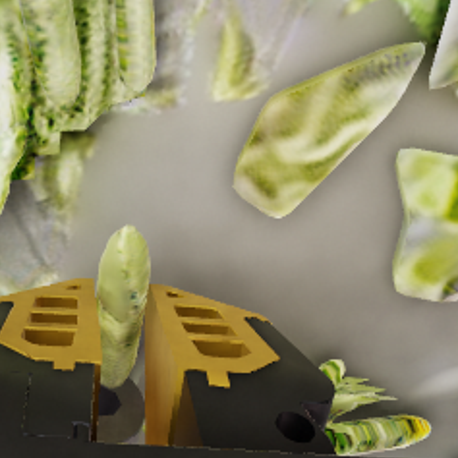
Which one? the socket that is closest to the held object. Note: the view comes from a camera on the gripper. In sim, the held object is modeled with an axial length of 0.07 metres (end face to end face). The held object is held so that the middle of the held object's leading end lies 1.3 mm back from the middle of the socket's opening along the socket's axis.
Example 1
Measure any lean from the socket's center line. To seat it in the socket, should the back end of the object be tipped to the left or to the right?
right
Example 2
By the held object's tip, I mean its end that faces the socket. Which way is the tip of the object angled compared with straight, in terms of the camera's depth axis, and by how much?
Away from the camera, 11°
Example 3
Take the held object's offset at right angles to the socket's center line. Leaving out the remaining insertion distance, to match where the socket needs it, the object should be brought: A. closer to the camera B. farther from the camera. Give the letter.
A
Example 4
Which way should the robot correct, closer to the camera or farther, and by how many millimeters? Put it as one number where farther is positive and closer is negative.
-6 mm
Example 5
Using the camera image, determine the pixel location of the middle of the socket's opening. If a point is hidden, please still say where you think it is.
x=98, y=400
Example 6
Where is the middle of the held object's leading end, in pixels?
x=109, y=385
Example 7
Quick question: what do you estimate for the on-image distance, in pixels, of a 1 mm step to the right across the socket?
3.2
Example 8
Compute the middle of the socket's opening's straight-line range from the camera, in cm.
19.4 cm
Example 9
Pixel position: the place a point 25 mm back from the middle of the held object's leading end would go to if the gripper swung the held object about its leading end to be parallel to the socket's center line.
x=123, y=327
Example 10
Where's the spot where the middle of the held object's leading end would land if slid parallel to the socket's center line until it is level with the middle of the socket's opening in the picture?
x=109, y=388
